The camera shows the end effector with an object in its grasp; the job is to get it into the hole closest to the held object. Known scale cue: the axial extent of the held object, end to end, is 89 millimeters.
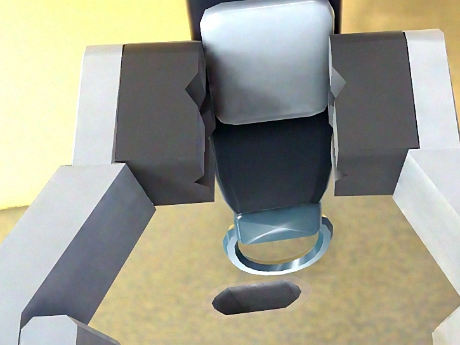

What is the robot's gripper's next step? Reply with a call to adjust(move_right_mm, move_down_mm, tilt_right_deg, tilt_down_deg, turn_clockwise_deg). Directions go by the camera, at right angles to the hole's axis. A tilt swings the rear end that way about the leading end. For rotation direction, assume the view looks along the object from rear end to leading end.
adjust(-12.3, -5.6, -14, 1, 0)
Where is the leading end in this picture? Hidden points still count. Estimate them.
(280,270)
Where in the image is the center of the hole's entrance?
(256,297)
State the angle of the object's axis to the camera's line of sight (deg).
28
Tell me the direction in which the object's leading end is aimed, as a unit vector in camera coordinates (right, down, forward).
[0.00, 0.66, 0.75]
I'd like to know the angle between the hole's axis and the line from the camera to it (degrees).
31
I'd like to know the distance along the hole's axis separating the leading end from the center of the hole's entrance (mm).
21.9
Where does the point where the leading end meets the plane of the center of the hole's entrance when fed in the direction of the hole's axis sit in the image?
(307,314)
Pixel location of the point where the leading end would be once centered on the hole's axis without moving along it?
(224,253)
